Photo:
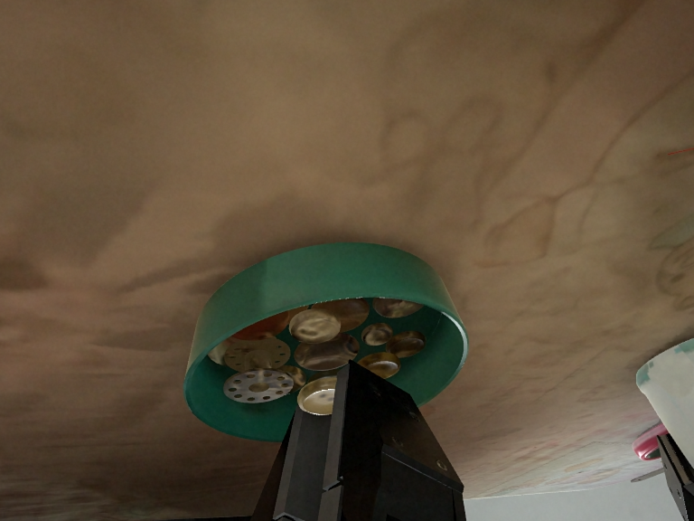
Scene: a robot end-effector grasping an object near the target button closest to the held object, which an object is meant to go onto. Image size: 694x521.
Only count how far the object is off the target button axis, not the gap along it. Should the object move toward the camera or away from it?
toward

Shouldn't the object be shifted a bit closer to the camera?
Yes

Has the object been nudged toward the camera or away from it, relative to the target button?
Away from it

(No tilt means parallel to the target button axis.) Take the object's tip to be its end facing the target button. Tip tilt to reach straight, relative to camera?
4° toward the camera.

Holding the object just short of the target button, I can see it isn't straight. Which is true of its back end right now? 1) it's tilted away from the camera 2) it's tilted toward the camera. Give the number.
2

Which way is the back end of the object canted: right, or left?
It's canted left.

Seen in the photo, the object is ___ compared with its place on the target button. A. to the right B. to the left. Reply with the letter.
B

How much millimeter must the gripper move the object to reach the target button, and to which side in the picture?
2.0 mm to the right
